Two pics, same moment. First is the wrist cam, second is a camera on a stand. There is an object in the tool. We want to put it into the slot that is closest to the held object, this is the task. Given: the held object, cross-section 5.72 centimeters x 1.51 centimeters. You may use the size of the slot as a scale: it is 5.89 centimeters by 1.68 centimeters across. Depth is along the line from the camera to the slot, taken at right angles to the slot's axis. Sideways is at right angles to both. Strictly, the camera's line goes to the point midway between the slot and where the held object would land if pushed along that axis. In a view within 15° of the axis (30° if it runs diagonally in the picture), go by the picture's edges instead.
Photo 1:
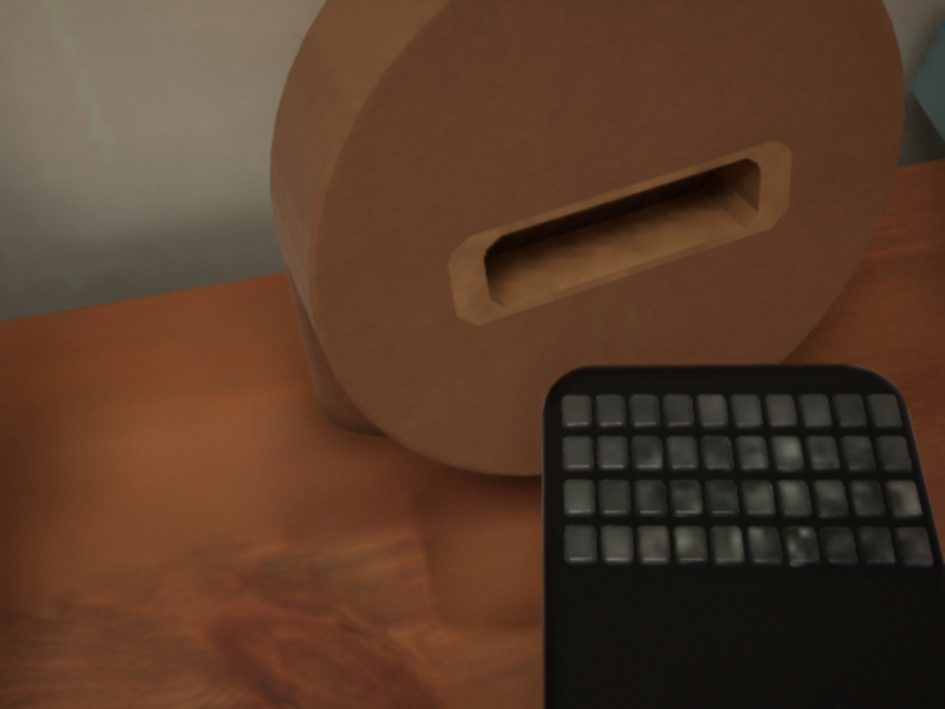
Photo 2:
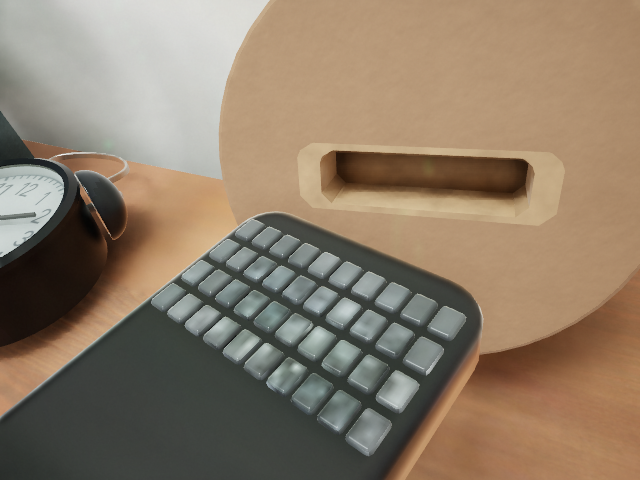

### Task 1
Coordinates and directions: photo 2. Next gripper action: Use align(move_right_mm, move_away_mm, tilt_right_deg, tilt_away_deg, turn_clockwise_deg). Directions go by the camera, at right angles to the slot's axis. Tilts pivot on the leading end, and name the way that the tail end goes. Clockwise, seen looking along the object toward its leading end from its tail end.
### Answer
align(5.0, -2.7, 18, -21, -2)
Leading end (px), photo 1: [714, 380]
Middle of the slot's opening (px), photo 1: [626, 233]
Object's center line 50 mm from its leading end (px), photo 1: [749, 679]
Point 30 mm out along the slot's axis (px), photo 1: [703, 318]
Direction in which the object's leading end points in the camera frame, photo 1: [0.03, -0.82, 0.58]
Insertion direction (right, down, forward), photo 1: [-0.34, -0.58, 0.74]
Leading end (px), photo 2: [367, 261]
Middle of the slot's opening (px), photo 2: [419, 182]
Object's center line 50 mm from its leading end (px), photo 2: [186, 453]
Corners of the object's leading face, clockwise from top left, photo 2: [278, 204], [480, 287], [475, 330], [288, 243]
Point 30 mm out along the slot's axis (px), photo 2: [404, 230]
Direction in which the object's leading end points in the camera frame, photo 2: [0.62, -0.58, 0.52]
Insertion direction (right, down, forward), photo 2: [0.29, -0.46, 0.84]
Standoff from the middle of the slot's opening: 43.8 mm
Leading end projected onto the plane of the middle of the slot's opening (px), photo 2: [400, 185]
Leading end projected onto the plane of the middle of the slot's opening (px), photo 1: [600, 246]
